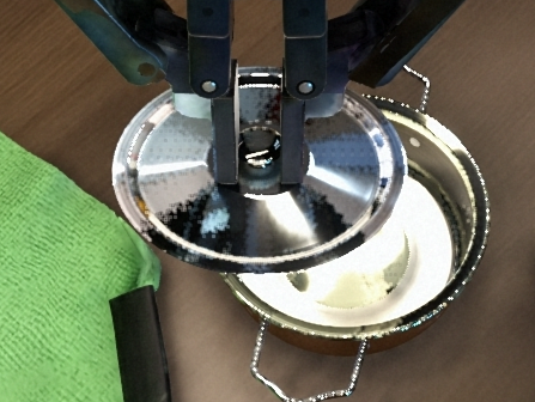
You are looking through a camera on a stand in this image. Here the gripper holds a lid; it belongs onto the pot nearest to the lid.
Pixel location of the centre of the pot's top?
(345,209)

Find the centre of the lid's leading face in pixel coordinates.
(258,167)

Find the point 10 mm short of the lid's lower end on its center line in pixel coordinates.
(258,146)

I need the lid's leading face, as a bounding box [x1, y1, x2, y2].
[115, 72, 402, 278]

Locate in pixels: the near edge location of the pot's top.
(352,340)

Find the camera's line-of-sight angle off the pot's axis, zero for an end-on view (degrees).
30

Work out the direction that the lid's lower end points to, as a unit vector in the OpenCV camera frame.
[0.04, 0.62, 0.78]

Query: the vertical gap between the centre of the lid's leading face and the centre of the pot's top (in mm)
25.0

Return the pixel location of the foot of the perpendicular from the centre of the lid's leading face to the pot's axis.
(346,171)

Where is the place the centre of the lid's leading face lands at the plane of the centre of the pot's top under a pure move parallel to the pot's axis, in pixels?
(262,205)

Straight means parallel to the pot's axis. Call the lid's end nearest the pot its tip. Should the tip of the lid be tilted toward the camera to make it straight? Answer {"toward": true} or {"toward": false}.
{"toward": false}

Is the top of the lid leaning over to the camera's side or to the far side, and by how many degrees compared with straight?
To the far side, 12 degrees.

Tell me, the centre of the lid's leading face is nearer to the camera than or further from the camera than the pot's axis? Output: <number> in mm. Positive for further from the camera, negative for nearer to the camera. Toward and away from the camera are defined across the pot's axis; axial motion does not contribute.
3.2

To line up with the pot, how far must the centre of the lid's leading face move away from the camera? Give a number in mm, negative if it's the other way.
-3.2

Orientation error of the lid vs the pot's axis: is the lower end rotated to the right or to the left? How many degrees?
3° left

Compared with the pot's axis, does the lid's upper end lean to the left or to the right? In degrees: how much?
3° right
